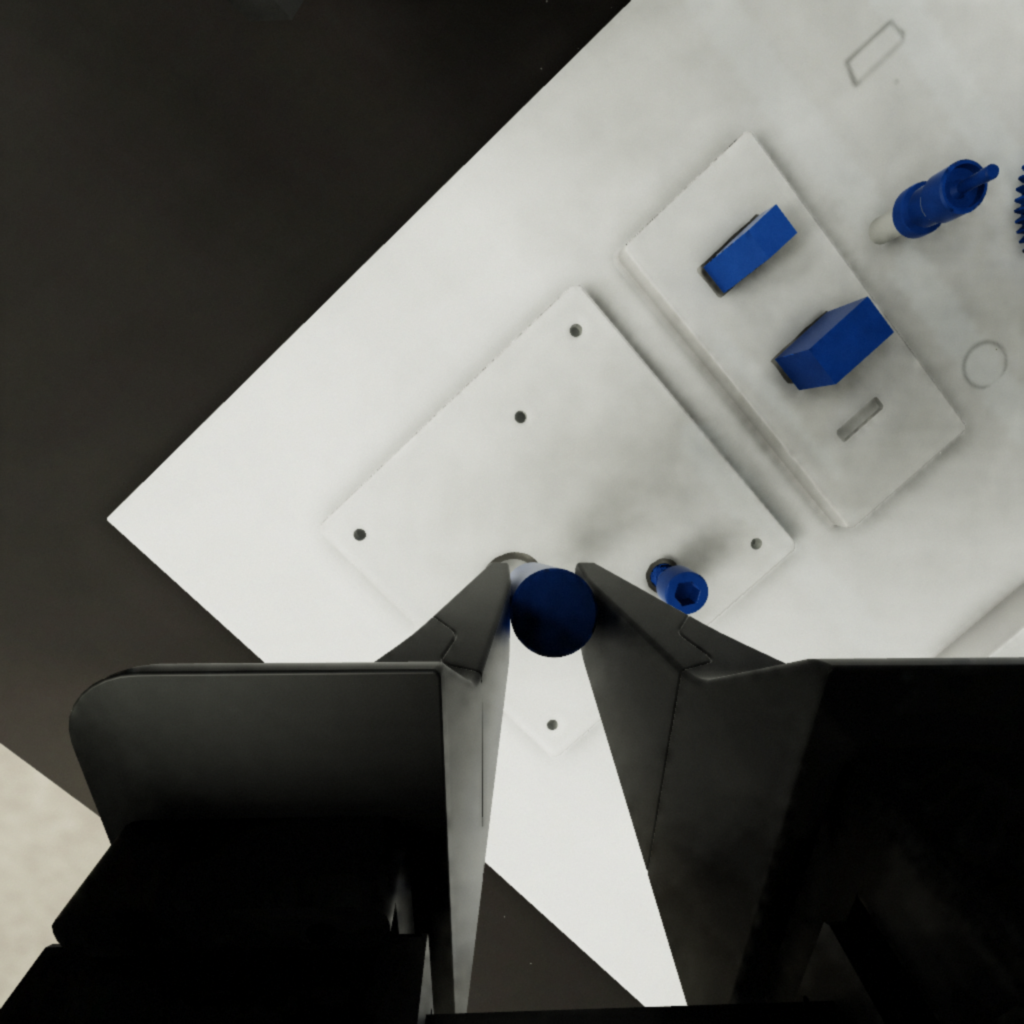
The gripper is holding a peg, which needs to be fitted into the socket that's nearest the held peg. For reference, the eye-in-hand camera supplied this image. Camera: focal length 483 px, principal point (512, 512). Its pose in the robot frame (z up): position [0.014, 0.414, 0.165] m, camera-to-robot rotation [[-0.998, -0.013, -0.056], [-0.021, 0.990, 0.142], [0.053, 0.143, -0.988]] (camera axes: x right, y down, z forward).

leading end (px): (532, 590)
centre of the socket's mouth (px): (513, 585)
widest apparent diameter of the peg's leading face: 58 px
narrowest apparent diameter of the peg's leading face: 56 px
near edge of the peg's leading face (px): (525, 563)
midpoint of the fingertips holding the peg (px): (535, 584)
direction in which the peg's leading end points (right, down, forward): [-0.04, 0.08, 1.00]
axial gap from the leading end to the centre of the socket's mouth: 18.5 mm
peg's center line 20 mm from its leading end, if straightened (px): (540, 616)
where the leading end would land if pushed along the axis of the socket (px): (527, 573)
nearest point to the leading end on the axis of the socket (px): (517, 604)

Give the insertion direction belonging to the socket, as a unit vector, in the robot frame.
[0.00, 0.00, -1.00]

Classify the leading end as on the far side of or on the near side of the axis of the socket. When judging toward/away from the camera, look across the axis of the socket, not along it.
near side

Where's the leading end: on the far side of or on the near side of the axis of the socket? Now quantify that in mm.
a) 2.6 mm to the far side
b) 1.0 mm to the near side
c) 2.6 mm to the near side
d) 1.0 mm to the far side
c

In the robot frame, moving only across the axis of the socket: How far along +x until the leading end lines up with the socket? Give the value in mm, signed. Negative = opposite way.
4.4

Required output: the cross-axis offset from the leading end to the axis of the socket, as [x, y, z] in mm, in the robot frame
[4.4, 3.9, 0.0]

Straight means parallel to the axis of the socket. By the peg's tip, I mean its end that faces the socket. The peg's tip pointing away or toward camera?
away

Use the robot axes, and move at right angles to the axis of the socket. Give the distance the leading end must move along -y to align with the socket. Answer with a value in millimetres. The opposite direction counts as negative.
-3.9

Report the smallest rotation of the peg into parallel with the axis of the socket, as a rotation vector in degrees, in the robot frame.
[-13, -1, 0]
